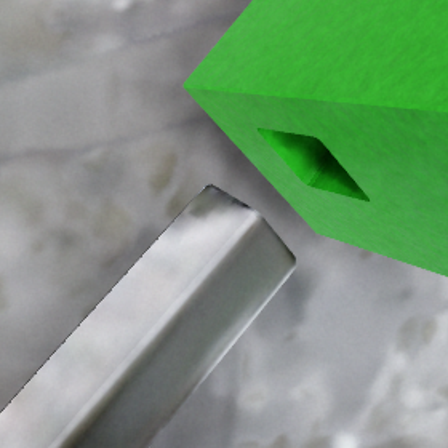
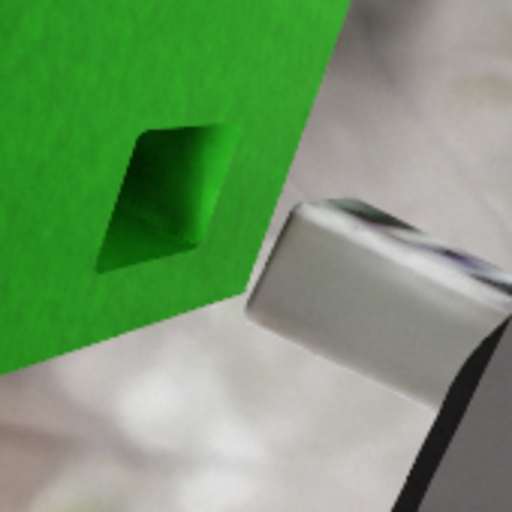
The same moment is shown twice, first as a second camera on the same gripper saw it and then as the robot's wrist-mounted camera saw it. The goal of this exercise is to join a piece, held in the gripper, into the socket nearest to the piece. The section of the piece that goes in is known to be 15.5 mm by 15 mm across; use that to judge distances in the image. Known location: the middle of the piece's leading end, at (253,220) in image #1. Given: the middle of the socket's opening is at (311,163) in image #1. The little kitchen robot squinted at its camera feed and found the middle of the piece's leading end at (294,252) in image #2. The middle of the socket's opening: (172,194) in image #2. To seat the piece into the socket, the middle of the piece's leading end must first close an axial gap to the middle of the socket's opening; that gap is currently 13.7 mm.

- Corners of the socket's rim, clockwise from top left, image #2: (139,130), (244,120), (200,248), (91,275)
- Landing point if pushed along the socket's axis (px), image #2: (185,198)
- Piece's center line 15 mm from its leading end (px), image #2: (418,311)
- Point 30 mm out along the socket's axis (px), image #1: (208,310)
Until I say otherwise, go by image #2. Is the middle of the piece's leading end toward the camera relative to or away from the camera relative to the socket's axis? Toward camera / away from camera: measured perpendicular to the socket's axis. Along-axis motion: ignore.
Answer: Away
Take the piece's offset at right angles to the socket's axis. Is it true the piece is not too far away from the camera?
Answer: No
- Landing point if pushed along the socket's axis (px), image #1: (298,158)
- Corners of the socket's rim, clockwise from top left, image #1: (254,127), (318,137), (372,202), (305,185)
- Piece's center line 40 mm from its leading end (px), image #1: (83,416)
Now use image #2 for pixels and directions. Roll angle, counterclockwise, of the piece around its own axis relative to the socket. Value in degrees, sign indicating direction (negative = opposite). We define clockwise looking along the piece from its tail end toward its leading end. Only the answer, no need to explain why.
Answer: -7.5
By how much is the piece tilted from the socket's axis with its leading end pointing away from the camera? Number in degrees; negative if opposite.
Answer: -6.6
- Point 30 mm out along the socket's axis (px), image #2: (415,313)
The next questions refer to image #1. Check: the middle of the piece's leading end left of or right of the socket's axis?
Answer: Left
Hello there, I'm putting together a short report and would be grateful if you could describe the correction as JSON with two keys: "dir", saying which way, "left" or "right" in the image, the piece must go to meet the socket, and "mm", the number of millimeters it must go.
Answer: {"dir": "right", "mm": 2}
